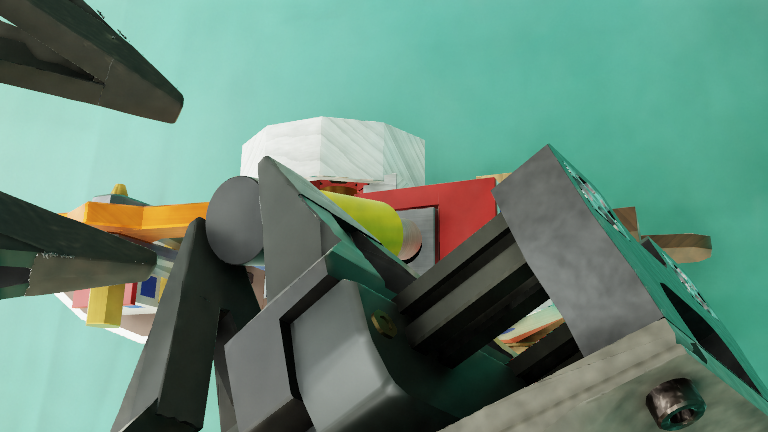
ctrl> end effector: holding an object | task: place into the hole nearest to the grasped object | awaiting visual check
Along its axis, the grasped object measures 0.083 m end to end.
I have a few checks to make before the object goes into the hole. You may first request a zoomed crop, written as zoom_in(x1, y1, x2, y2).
zoom_in(330, 190, 470, 330)
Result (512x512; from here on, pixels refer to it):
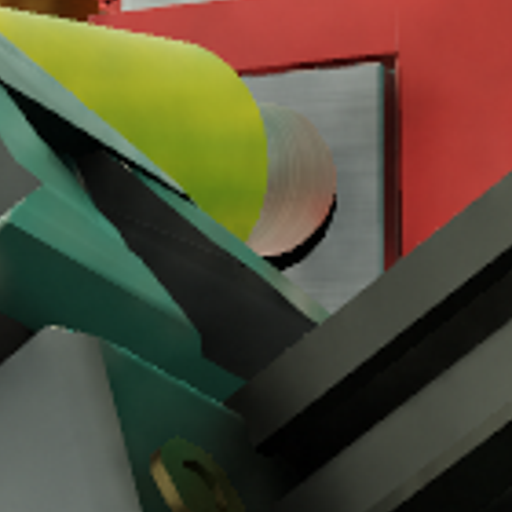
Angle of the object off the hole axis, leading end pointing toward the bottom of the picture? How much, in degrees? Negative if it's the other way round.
-10
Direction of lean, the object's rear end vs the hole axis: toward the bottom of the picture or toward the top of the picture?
down
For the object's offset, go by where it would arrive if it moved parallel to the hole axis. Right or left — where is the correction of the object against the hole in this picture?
Left
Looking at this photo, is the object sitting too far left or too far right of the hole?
It's sitting too far right.
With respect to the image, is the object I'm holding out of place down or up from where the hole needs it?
down
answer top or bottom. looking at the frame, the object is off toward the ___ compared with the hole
bottom
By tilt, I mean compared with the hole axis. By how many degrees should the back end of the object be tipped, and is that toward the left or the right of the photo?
10°, toward the right.
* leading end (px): [281, 181]
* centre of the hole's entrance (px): [264, 200]
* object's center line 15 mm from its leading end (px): [196, 171]
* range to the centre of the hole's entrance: 26.1 cm
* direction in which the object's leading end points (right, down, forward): [0.53, 0.08, 0.85]
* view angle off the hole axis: 26 deg
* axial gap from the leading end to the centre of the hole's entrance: 0.97 cm
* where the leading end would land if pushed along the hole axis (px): [317, 206]
